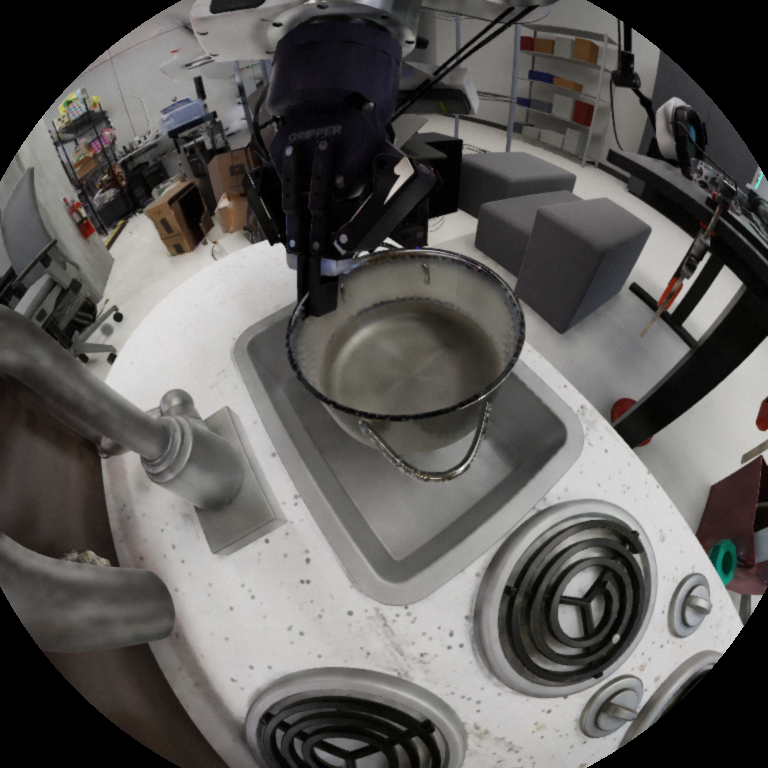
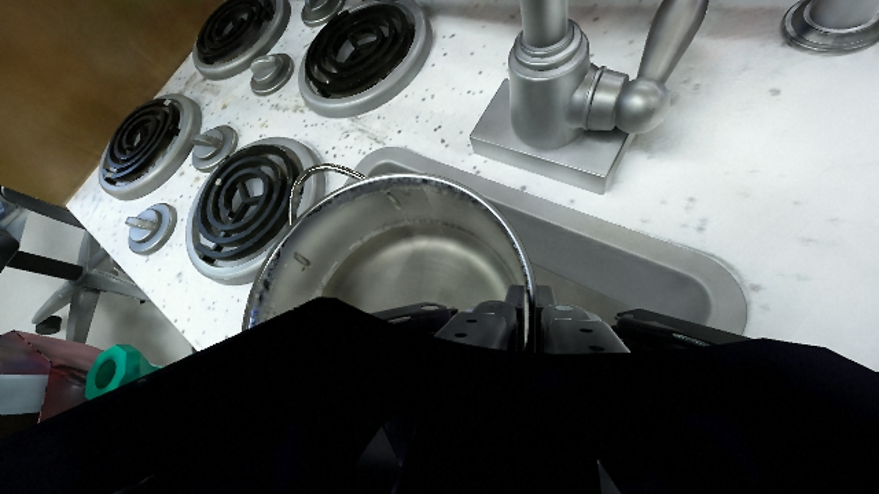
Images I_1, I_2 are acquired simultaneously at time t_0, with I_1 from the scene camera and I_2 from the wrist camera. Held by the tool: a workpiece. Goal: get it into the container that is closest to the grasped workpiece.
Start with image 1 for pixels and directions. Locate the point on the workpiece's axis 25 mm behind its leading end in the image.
[407, 353]
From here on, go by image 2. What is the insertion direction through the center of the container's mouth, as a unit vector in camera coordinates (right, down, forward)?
[0.32, 0.36, 0.88]
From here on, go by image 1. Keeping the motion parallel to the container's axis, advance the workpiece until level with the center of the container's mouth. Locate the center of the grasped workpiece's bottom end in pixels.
[409, 381]
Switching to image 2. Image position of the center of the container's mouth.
[445, 319]
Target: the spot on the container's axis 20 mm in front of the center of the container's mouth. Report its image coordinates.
[434, 313]
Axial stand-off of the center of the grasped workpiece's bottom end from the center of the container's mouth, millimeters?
7 mm
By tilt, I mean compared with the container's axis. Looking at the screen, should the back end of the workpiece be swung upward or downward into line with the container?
downward
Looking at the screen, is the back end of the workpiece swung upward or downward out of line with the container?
upward
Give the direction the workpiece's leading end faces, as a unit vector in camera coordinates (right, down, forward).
[0.24, 0.37, 0.90]
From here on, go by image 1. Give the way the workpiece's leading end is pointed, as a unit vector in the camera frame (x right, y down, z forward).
[0.14, 0.54, 0.83]
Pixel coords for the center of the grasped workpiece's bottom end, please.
[410, 376]
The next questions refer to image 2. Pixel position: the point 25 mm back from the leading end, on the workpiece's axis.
[405, 320]
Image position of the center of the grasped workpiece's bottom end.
[420, 328]
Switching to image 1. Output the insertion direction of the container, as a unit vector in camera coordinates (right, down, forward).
[0.06, 0.53, 0.85]
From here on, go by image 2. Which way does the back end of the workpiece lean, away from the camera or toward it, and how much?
Toward the camera, 4 degrees.
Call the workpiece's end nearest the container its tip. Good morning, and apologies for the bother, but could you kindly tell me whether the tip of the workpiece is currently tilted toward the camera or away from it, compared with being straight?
Away
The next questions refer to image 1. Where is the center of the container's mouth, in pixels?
[389, 381]
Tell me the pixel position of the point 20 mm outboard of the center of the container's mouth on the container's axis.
[388, 365]
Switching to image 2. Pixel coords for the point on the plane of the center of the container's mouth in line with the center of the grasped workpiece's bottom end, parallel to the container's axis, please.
[424, 329]
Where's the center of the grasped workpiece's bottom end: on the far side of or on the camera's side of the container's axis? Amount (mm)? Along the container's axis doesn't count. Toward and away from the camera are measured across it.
9 mm to the far side
